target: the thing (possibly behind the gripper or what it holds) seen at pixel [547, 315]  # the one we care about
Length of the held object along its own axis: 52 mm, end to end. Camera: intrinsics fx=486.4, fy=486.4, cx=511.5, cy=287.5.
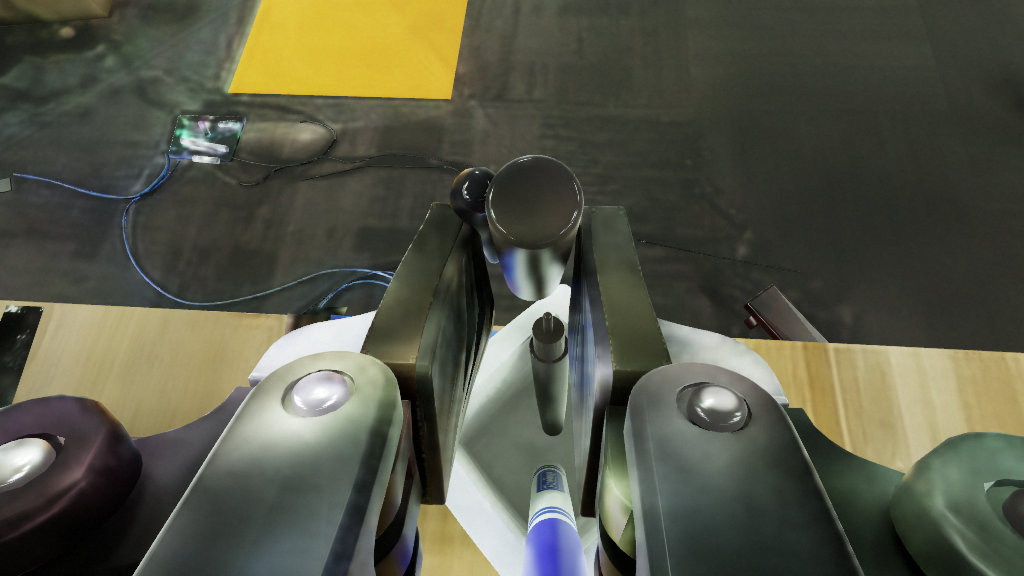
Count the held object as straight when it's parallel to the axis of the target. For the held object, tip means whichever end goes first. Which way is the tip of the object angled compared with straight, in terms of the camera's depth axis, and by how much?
Away from the camera, 13°
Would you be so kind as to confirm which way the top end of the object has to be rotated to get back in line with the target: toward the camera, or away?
Away
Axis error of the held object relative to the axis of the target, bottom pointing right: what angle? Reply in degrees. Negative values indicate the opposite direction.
-1
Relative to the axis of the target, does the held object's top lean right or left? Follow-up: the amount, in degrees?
1 degree right
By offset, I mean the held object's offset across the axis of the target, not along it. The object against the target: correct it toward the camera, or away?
toward the camera
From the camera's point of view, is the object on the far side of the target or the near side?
The far side
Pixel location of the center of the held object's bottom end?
[532, 273]
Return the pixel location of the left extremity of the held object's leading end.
[504, 272]
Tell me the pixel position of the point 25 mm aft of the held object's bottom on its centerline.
[532, 248]
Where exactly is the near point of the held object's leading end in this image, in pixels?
[531, 301]
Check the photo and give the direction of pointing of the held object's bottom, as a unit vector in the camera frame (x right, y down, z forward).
[0.04, 0.13, 0.99]
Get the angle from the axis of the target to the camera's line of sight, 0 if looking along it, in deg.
18
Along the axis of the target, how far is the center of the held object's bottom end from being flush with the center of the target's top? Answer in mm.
24.5 mm
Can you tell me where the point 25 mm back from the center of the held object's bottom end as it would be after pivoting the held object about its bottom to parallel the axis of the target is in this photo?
[532, 216]
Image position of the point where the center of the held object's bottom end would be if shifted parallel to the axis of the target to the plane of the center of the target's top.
[533, 308]
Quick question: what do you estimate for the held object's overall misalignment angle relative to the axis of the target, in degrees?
13
